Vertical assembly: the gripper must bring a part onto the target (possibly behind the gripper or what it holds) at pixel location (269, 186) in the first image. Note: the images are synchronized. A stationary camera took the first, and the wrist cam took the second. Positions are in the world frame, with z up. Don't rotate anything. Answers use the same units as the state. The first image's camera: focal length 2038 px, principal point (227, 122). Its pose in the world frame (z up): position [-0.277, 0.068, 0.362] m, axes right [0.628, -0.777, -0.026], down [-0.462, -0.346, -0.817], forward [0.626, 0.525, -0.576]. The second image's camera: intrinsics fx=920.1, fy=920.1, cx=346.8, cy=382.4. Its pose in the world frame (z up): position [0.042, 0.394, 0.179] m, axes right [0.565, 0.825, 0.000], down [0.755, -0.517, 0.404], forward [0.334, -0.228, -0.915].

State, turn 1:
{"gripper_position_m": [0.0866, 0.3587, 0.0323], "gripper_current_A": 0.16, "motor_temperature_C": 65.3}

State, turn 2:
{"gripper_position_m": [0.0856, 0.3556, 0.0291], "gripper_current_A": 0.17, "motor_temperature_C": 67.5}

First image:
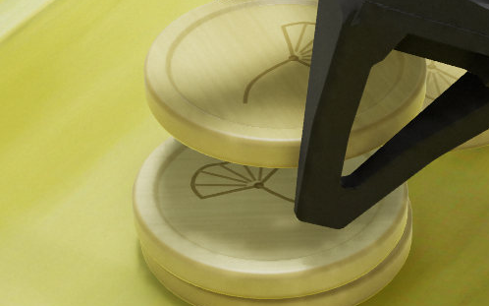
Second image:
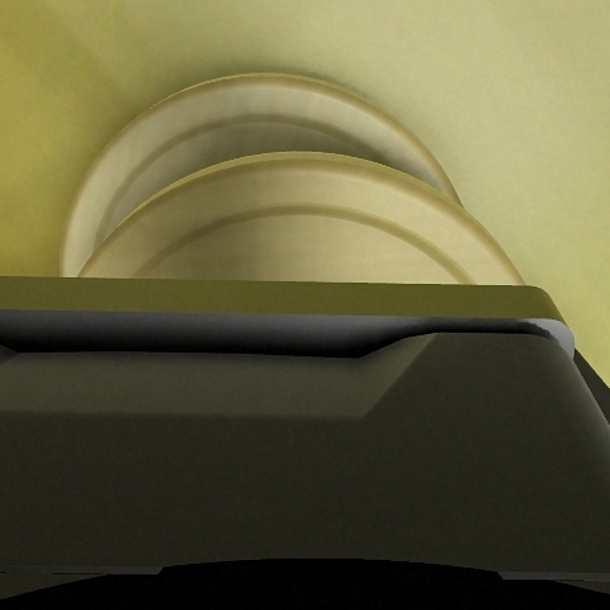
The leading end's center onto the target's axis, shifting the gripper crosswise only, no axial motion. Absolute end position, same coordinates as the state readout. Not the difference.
[0.0754, 0.3536, 0.0291]

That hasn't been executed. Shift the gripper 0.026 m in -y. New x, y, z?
[0.0856, 0.3296, 0.0291]
